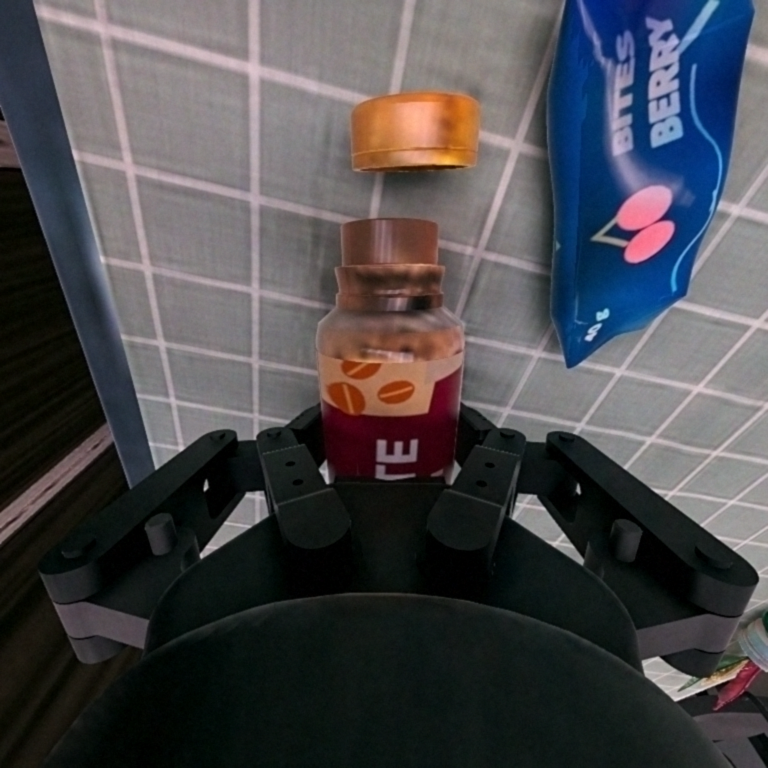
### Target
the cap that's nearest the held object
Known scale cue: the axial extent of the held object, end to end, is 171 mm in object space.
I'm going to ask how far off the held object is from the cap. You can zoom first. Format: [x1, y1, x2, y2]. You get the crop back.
[180, 110, 580, 510]
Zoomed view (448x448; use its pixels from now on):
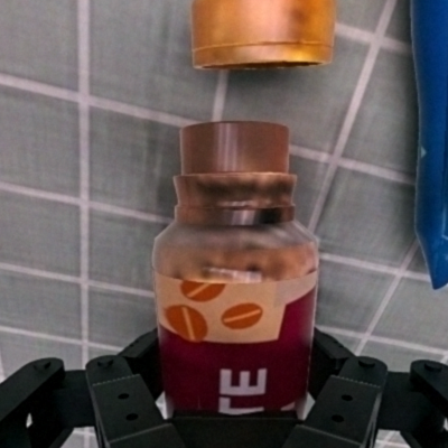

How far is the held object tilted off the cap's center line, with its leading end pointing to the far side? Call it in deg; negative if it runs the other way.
13

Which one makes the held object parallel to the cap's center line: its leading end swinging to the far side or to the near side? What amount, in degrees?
near side, 13°

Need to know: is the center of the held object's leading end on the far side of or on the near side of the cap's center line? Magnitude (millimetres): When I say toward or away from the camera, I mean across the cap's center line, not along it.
Hard to tell from this view: probably between 16.0 mm to the near side and 6.0 mm to the far side. I'd look again from closer, or from another side.
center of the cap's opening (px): (261, 65)
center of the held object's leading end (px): (234, 129)
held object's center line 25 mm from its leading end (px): (235, 215)
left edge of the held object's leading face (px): (180, 130)
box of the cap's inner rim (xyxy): [202, 61, 323, 69]
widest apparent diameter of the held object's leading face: 110 px
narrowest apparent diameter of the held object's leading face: 17 px
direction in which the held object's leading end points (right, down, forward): [-0.01, -0.95, -0.33]
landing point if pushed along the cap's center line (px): (233, 66)
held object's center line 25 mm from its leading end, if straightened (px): (235, 212)
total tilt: 13°
